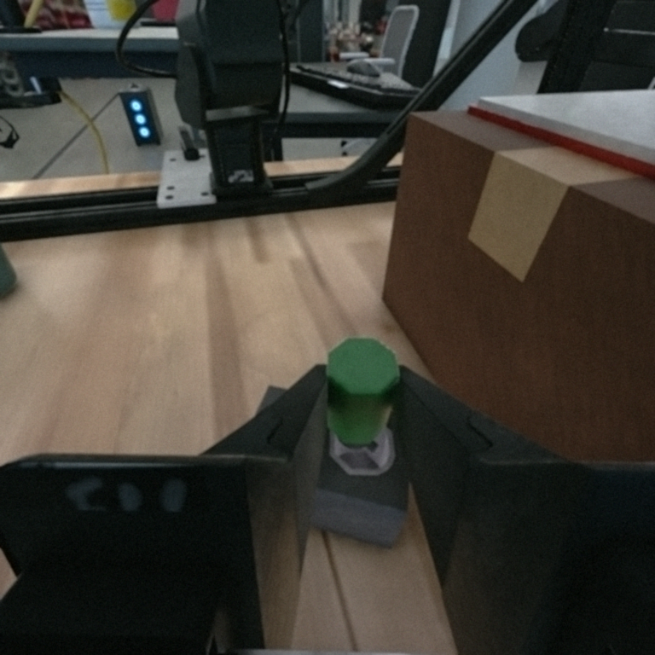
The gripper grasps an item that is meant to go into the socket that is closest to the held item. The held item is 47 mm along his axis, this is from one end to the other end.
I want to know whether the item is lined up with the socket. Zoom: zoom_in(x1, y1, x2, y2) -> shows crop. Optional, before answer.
zoom_in(260, 290, 470, 500)
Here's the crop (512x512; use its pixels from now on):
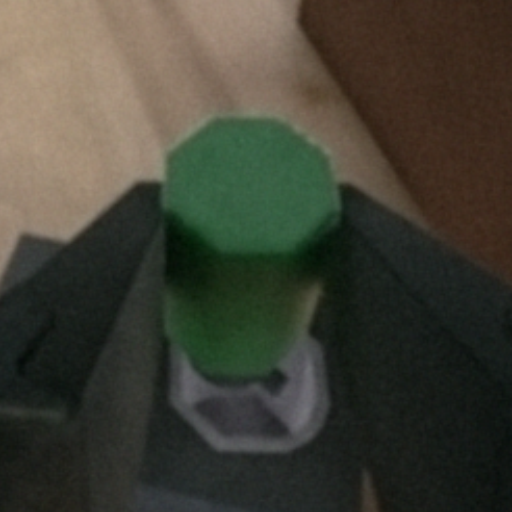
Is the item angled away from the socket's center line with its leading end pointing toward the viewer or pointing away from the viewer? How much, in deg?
Away, 6 degrees
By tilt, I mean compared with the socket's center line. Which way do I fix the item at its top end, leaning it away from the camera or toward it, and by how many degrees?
Away from the camera, 6°
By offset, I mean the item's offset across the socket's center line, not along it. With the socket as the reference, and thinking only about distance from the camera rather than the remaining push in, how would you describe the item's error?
Further from the camera than the target
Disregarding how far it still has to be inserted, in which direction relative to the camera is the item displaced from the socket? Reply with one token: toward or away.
away
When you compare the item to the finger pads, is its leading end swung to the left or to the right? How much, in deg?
0 degrees
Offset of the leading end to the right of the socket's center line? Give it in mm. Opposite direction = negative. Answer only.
-3
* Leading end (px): (228, 350)
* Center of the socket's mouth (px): (247, 373)
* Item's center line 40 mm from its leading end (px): (246, 210)
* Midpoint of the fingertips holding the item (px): (240, 219)
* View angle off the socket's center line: 29 degrees
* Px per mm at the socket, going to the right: 6.4
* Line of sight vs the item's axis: 24 degrees
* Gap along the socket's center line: 3 mm
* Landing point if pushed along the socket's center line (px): (227, 361)
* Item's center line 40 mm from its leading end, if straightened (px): (248, 183)
